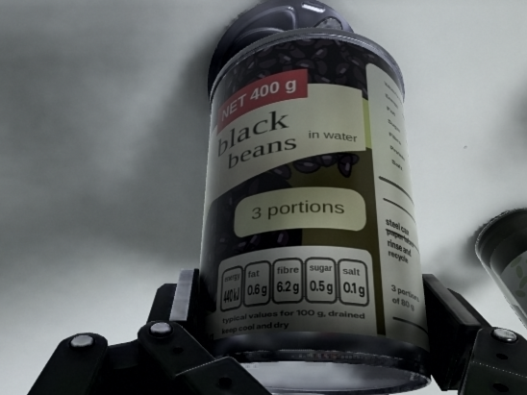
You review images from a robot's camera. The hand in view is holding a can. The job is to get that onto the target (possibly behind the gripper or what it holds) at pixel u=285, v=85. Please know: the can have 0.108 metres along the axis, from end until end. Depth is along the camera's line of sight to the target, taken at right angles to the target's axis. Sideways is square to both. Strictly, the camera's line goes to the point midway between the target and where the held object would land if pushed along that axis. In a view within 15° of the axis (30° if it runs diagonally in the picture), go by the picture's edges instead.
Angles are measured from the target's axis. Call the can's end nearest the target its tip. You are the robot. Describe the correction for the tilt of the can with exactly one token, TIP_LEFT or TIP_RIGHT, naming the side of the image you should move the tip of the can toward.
TIP_LEFT
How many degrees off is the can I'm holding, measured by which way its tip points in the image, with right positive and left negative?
17°
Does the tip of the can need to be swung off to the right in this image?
No.
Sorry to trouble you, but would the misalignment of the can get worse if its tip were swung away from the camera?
No
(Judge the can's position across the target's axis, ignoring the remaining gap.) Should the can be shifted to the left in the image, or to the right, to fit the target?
It should be shifted to the left.
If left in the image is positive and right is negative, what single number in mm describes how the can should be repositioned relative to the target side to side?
+3.7 mm
